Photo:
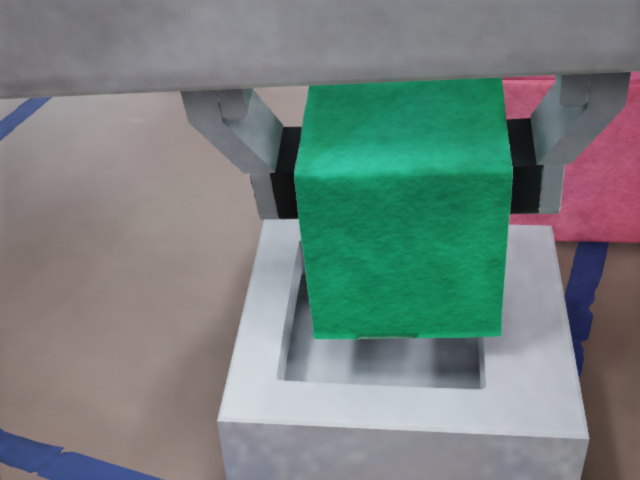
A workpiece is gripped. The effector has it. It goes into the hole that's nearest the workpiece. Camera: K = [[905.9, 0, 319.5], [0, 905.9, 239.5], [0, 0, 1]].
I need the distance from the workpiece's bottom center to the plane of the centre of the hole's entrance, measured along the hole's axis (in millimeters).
8.0 mm
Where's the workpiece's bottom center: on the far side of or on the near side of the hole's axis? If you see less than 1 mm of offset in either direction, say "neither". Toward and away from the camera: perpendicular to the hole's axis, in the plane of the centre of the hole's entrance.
Far side
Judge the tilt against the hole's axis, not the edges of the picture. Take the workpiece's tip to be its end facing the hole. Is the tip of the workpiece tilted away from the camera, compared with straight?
Yes
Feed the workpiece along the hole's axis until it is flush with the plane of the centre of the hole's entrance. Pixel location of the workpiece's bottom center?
(406, 291)
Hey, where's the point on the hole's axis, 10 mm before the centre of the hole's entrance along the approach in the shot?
(384, 278)
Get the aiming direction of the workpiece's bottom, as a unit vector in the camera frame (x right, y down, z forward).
[0.11, 0.77, 0.63]
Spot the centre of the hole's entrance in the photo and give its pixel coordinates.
(384, 307)
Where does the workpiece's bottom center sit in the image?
(406, 268)
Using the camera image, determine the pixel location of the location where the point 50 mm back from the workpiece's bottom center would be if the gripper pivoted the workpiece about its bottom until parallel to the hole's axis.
(411, 104)
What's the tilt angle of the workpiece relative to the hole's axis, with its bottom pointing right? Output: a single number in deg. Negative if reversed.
4
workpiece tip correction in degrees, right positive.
-4
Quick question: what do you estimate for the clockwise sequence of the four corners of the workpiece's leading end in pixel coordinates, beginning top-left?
(327, 211), (490, 206), (502, 337), (311, 340)
